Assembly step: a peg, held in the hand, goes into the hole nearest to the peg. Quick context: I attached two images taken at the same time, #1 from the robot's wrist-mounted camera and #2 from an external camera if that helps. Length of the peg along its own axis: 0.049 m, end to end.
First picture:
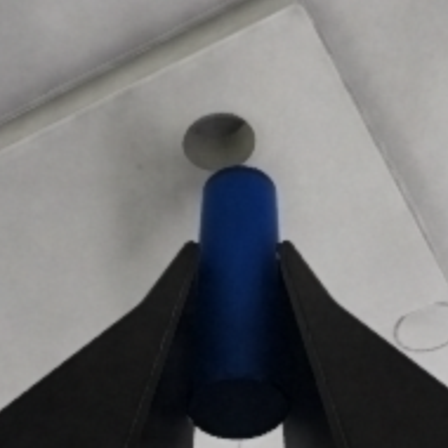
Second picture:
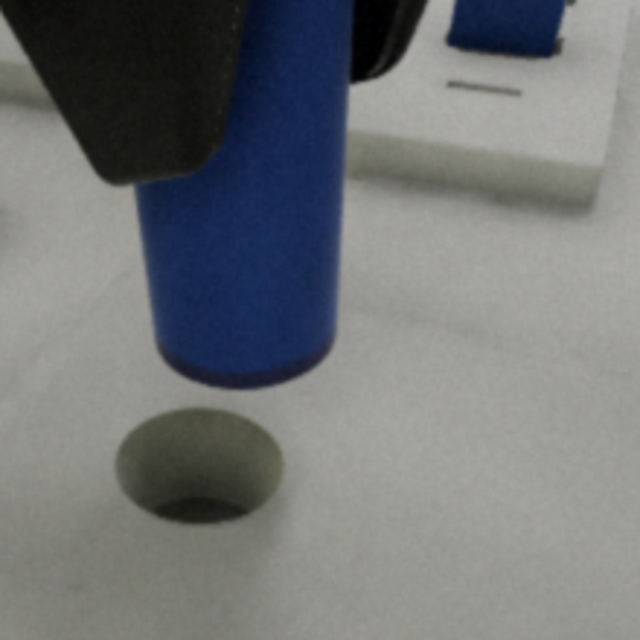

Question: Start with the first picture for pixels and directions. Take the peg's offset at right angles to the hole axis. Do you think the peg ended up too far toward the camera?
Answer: No
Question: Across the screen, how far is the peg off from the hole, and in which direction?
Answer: 3.1 mm to the right
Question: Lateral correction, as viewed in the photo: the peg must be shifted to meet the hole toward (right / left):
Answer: Left
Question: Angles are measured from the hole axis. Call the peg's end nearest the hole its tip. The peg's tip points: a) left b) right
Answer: b
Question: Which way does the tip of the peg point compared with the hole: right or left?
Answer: Right
